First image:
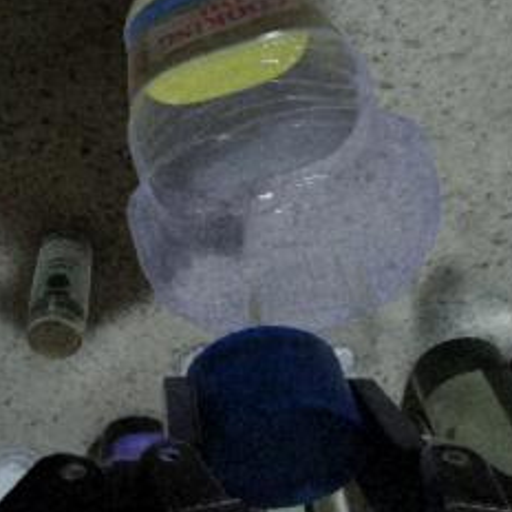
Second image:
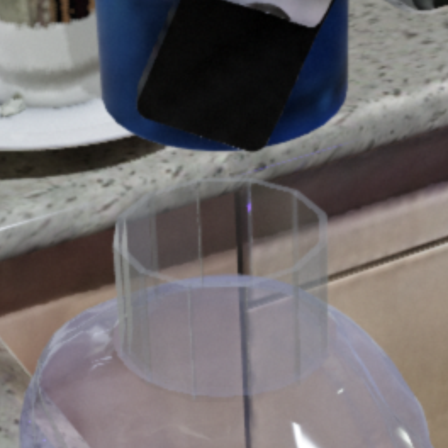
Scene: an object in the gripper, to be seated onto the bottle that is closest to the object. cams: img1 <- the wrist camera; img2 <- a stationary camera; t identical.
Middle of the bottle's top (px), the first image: (320, 344)
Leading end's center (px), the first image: (260, 379)
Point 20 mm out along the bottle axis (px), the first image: (337, 399)
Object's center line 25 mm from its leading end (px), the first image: (278, 459)
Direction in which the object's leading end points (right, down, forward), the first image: [-0.01, -0.67, 0.75]
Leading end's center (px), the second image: (224, 95)
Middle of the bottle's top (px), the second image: (219, 229)
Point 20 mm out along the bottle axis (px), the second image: (215, 123)
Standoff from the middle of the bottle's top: 15 mm
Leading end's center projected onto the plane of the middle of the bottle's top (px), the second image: (227, 171)
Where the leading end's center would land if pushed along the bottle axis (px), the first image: (252, 339)
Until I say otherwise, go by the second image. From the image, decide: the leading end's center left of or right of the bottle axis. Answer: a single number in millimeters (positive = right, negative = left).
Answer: +2
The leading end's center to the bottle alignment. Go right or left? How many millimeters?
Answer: Left, 2 mm
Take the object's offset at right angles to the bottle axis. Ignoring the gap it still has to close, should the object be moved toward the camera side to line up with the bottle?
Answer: Yes
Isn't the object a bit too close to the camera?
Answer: No
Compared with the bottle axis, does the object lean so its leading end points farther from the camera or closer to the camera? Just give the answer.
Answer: Farther
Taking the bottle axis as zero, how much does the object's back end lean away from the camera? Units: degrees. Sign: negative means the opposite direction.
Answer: -2
